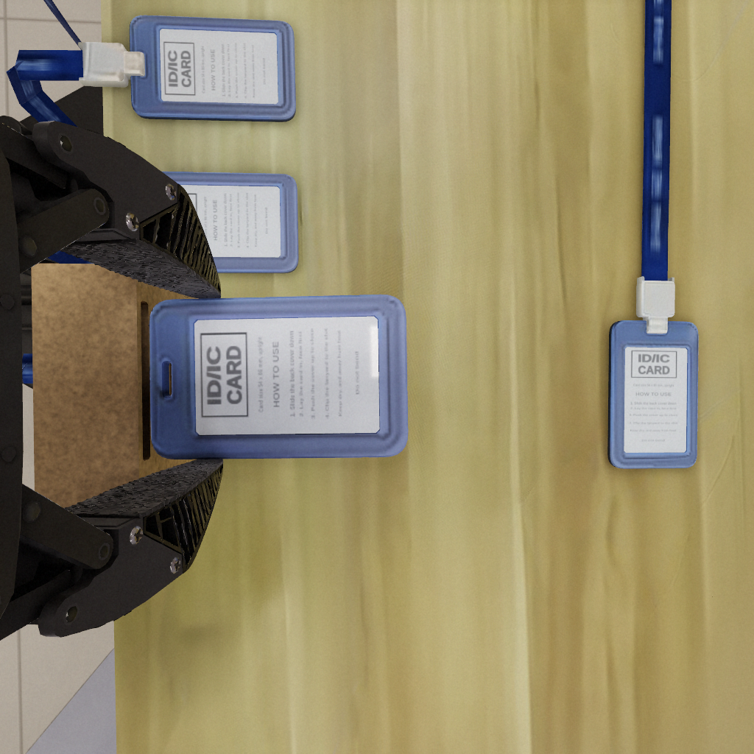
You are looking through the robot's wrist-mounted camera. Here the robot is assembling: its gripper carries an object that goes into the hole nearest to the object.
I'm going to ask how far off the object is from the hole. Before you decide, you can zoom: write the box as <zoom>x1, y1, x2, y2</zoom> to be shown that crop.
<zoom>80, 200, 490, 610</zoom>
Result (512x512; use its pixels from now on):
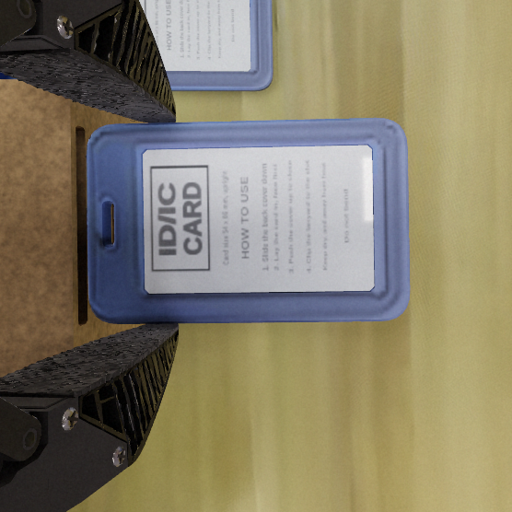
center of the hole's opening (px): (81, 225)
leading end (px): (89, 224)
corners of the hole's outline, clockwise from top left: (75, 124), (85, 128), (87, 322), (78, 326)
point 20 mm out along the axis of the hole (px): (139, 225)
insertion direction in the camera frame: [-1.00, 0.01, -0.08]
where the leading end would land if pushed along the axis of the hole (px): (72, 224)
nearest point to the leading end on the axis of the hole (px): (98, 225)
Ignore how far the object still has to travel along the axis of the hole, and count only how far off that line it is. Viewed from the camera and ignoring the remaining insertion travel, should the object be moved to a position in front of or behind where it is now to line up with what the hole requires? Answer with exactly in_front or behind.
behind
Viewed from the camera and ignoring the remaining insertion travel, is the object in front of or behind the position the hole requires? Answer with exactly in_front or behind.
in_front
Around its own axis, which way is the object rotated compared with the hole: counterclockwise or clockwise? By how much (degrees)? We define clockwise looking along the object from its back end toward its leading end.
0°
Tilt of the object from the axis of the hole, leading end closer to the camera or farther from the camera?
farther
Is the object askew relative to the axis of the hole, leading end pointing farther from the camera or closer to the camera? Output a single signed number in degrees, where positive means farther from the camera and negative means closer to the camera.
+7
